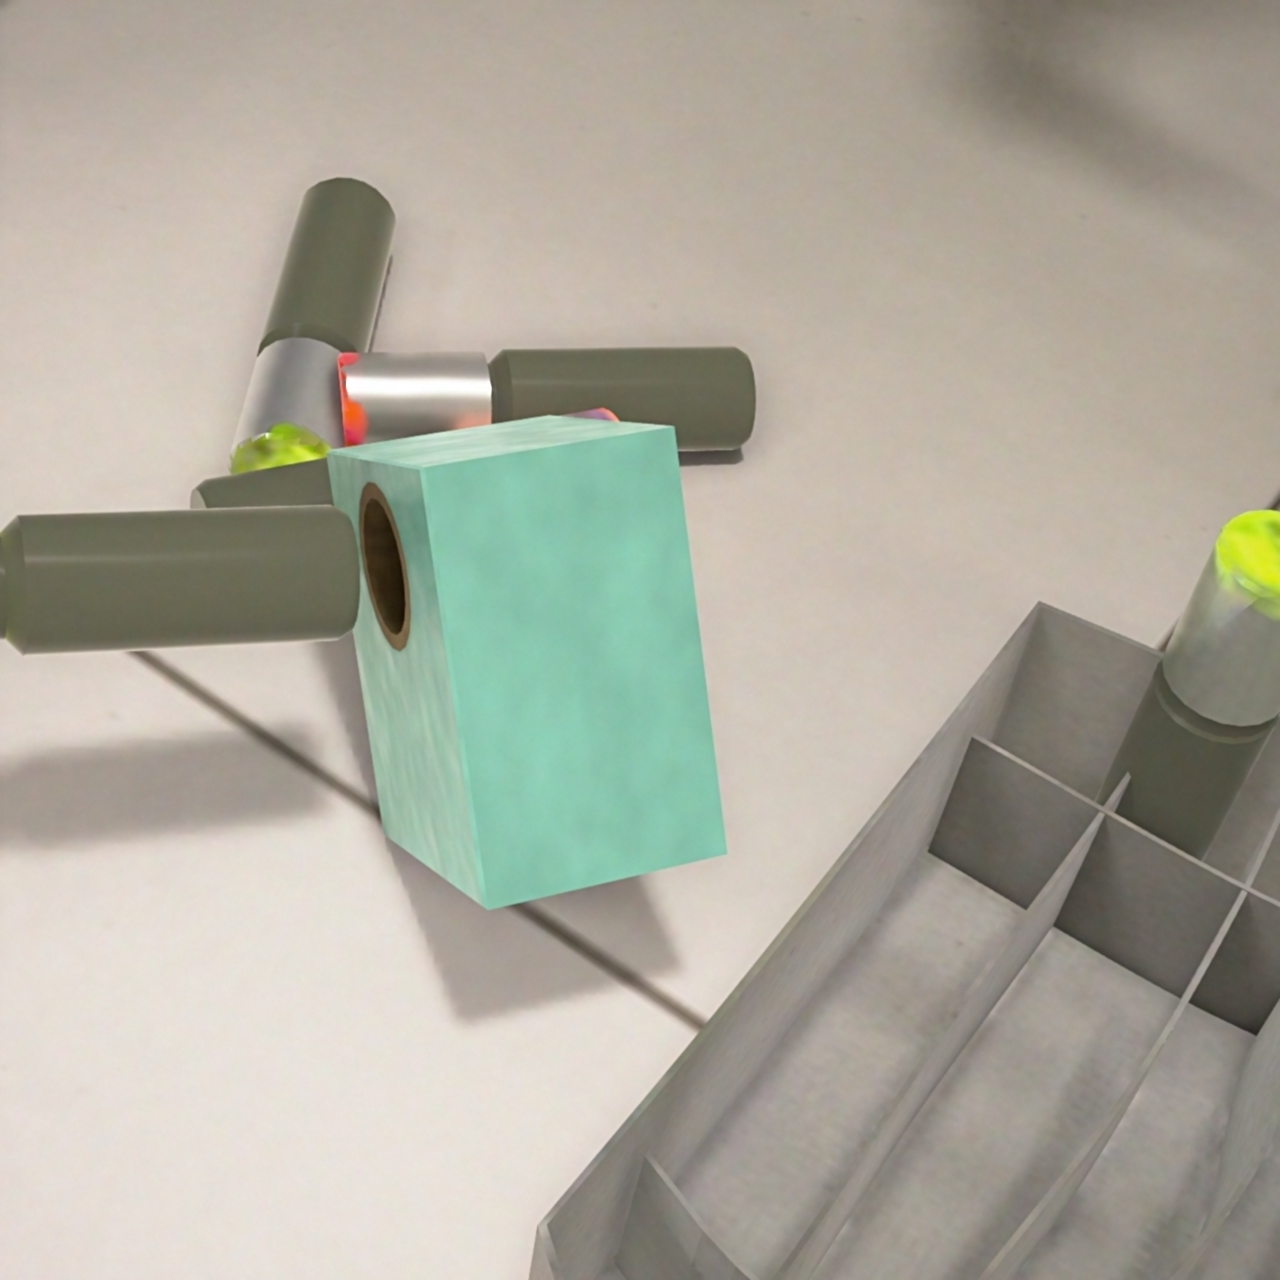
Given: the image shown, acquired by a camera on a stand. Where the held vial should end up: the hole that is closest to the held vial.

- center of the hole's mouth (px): (384, 566)
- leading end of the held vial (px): (346, 571)
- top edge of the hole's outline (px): (371, 497)
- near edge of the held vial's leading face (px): (361, 569)
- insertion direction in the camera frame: [0.92, -0.18, 0.34]
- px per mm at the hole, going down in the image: 6.8
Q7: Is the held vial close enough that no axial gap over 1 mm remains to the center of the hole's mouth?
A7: no
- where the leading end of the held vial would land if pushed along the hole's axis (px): (384, 565)
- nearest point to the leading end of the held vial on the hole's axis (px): (346, 573)
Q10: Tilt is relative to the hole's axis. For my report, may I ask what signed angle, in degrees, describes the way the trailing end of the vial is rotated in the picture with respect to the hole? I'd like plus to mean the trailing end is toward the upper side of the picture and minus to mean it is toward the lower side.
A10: +7°
